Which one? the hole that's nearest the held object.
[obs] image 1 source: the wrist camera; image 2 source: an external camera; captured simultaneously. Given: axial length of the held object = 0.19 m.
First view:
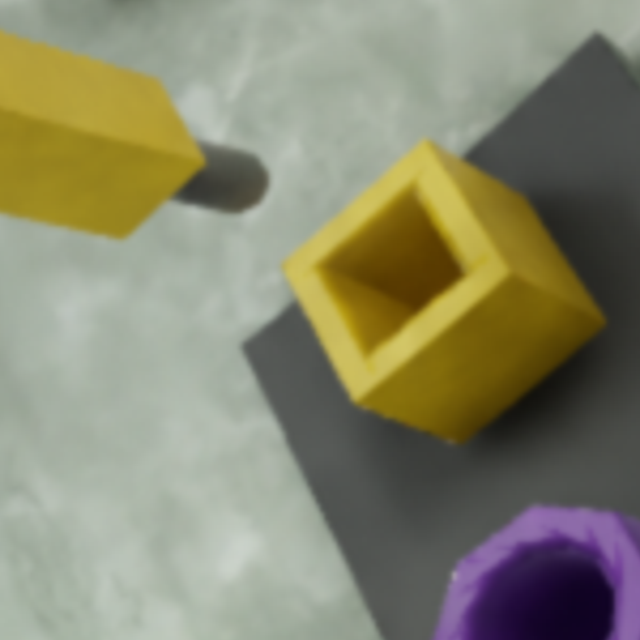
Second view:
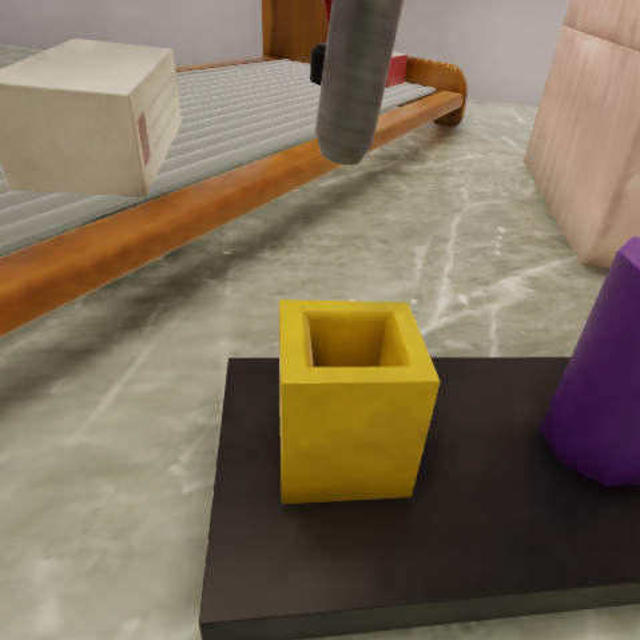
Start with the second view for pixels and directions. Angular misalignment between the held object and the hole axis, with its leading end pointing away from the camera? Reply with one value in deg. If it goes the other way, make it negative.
6

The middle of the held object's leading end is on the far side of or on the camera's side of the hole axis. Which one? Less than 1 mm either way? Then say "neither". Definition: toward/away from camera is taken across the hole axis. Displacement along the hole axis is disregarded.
Camera's side

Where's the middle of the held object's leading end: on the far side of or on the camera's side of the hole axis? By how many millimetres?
Camera's side, 1.4 mm

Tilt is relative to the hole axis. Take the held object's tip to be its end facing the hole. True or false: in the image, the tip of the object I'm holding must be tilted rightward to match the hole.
True

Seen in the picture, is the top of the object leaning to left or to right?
right

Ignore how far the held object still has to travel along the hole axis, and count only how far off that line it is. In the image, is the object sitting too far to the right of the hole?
No

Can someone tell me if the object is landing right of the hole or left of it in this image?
It's landing left of it.
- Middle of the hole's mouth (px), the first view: (391, 269)
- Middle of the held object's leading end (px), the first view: (251, 185)
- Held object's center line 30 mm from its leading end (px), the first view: (98, 148)
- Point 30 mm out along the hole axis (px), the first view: (271, 208)
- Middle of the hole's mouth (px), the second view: (353, 336)
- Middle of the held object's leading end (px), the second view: (340, 157)
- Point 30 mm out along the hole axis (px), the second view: (371, 161)
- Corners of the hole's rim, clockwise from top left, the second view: (303, 311), (390, 312), (408, 364), (308, 365)
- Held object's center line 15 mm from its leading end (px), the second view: (362, 31)
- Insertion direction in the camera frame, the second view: [-0.11, 0.78, 0.62]
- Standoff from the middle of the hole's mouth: 30.4 mm
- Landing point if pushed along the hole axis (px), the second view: (328, 338)
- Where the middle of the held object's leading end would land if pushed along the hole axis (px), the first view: (373, 248)

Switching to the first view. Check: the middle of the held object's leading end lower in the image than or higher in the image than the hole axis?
Higher

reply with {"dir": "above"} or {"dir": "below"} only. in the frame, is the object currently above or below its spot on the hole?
{"dir": "above"}
